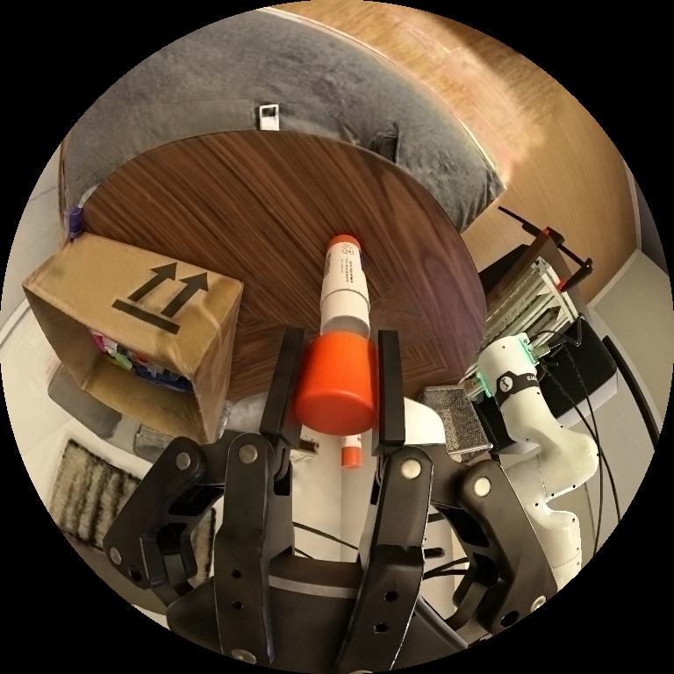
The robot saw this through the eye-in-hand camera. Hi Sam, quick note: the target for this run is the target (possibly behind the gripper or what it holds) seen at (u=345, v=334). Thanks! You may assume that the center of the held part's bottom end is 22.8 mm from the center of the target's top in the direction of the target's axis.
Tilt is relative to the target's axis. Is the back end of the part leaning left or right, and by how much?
Left, 5.4°
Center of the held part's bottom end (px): [342, 359]
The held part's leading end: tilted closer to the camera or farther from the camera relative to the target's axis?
Farther
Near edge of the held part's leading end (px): [342, 331]
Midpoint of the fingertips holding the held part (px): [342, 345]
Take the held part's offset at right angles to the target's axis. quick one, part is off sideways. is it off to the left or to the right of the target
to the left
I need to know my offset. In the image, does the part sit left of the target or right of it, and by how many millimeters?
Left of it, 1.0 mm
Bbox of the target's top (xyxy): [320, 315, 370, 351]
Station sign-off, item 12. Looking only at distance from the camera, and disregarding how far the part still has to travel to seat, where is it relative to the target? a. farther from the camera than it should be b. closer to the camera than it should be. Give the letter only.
b
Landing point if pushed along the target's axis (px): [342, 319]
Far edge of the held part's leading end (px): [342, 381]
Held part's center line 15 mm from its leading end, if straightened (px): [342, 393]
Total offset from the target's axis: 0.0095 m
